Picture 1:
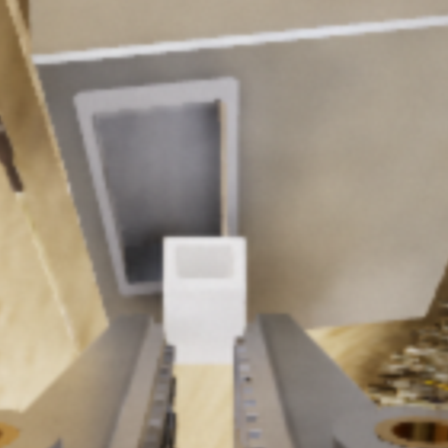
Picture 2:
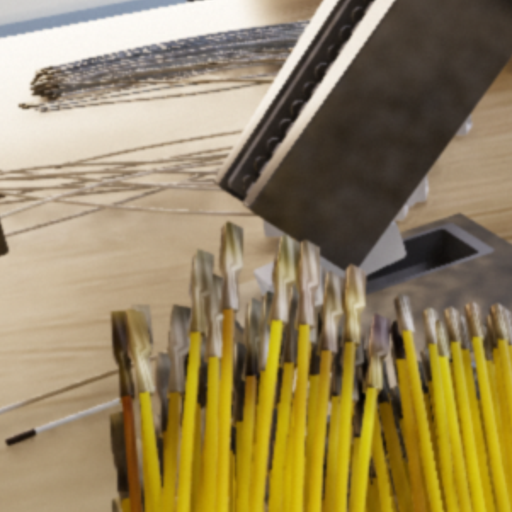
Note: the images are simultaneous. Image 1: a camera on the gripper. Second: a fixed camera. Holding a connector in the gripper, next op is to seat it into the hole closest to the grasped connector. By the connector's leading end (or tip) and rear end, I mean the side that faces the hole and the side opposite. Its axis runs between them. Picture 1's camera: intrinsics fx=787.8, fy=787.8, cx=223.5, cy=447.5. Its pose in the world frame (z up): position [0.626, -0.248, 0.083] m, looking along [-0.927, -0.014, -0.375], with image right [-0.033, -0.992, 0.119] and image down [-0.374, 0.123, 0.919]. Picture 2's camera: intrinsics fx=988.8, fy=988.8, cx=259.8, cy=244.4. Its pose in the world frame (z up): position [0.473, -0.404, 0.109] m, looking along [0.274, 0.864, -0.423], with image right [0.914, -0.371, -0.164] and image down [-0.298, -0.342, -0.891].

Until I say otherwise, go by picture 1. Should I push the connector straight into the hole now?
Not yet. Swing the connector's rear end 6 deg right and 8 deg to the near side, pivoting on its leading end. Move the connector 0.3 cm left and 1.4 cm to the near side. Then push it straight in.
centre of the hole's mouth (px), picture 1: x=169, y=205
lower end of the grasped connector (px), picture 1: x=204, y=284
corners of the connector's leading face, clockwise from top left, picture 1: x=163, y=235, x=245, y=235, x=236, y=322, x=171, y=322
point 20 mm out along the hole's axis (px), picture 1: x=186, y=348
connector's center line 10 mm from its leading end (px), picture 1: x=204, y=353
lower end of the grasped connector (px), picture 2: x=335, y=278
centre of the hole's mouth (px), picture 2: x=392, y=262
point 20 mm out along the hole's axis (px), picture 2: x=380, y=168
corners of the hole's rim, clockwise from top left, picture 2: x=306, y=273, x=443, y=228, x=480, y=252, x=335, y=301
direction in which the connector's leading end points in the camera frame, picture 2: [0.33, 0.87, 0.36]
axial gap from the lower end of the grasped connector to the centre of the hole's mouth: 0.3 cm
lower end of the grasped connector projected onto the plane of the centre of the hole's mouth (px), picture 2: x=337, y=290
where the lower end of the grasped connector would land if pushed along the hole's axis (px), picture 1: x=202, y=268
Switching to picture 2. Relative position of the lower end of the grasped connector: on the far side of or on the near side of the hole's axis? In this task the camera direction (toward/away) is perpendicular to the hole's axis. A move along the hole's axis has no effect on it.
near side
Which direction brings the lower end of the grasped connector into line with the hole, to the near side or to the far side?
far side
